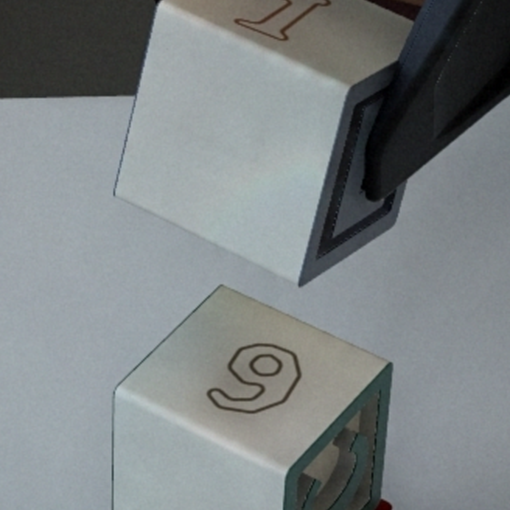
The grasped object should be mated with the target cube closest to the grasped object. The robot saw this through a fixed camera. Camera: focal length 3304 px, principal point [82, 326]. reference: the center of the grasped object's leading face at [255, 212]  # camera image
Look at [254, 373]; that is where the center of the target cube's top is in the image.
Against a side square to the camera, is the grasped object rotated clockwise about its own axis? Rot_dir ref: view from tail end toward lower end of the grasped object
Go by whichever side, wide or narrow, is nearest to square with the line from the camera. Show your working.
Across its lower end, its midline runs from [165, 169] to [348, 257]
Square to the camera, that would run from [150, 184] to [360, 241]
So it's rolled about 23° clockwise
Final answer: Yes
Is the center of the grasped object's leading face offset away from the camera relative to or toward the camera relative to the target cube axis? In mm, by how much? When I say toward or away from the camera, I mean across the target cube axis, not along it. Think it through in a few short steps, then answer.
Lower end at [255, 212], target cube at [254, 373]
Gap along the axis ≈ 29.9 mm
Pushed straight on, it lands at [245, 369]
Its miss has a component of 4.3 px away from the camera
Scale that way ≈ 4.57 px/mm
Offset = 4.3 / 4.57 = 0.9 mm
Final answer: Away, 0.9 mm
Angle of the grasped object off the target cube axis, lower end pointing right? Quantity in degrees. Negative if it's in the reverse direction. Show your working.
Lower end at [255, 212]
30 mm back along its center line: [307, 22]
If it were straight, that would be at [265, 41]
The difference has a component of 40.8 px right
At about 7.36 px/mm, that's 40.8 / 7.36 = 5.5 mm
Its tail end leans asin(5.5 / 30) = 11° that way, so its lower end points left
Final answer: -11
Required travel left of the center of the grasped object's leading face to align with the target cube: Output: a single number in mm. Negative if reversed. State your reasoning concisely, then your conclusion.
Lower end at [255, 212], target cube at [254, 373]
Gap along the axis ≈ 29.9 mm
Pushed straight on, it lands at [245, 369]
Its miss has a component of 8.7 px left
Scale that way ≈ 6.8 px/mm
Offset = 8.7 / 6.8 = 1.3 mm
Final answer: -1.3
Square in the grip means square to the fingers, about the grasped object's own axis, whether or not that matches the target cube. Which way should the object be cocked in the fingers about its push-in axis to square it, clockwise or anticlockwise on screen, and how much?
clockwise, 2°
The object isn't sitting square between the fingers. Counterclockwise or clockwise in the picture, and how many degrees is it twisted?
Counterclockwise, 2°
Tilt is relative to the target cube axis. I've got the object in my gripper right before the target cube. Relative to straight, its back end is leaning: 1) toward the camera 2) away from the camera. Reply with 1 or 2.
2
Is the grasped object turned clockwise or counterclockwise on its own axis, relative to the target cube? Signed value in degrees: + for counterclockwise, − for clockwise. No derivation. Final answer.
1
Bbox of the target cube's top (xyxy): [110, 280, 395, 473]
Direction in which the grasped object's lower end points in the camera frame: [-0.21, 0.85, 0.48]
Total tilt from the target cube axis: 17°
